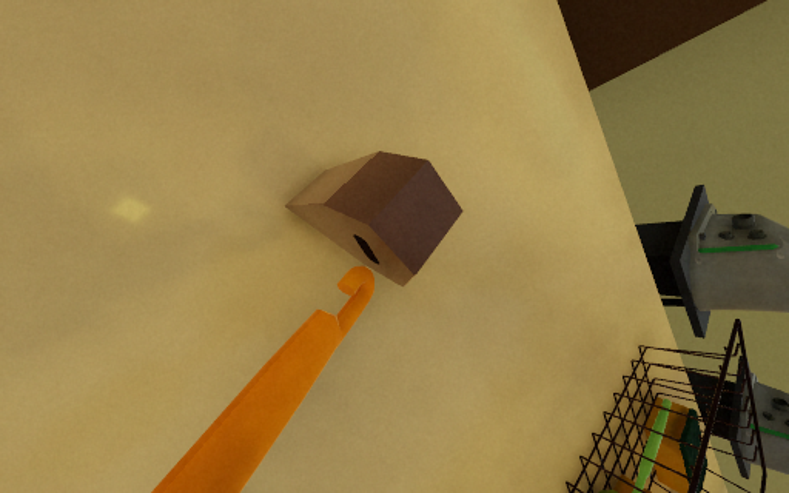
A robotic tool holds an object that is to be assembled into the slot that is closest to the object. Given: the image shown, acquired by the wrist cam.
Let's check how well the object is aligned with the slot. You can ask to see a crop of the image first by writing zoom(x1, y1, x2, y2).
zoom(240, 190, 530, 480)
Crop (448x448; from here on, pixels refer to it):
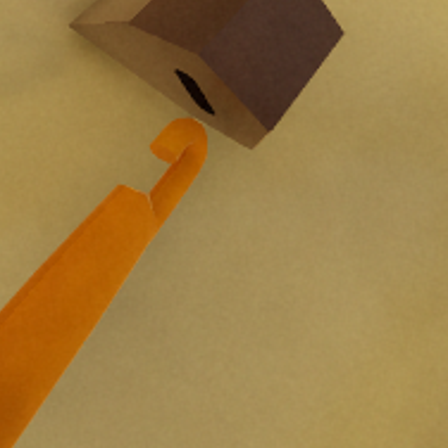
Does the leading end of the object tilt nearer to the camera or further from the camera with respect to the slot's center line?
Further
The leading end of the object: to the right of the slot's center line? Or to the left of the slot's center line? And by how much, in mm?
Right, 6.6 mm
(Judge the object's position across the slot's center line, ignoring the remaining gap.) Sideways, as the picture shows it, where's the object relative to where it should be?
Too far right
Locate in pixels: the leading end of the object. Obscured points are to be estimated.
(200, 129)
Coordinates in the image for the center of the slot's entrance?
(195, 93)
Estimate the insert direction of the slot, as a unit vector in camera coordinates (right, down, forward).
[0.60, -0.72, 0.34]
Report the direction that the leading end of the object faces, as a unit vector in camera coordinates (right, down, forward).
[0.44, -0.58, 0.69]
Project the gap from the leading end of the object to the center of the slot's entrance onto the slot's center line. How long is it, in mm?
5.4 mm
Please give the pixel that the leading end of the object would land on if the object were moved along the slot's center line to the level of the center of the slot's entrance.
(213, 113)
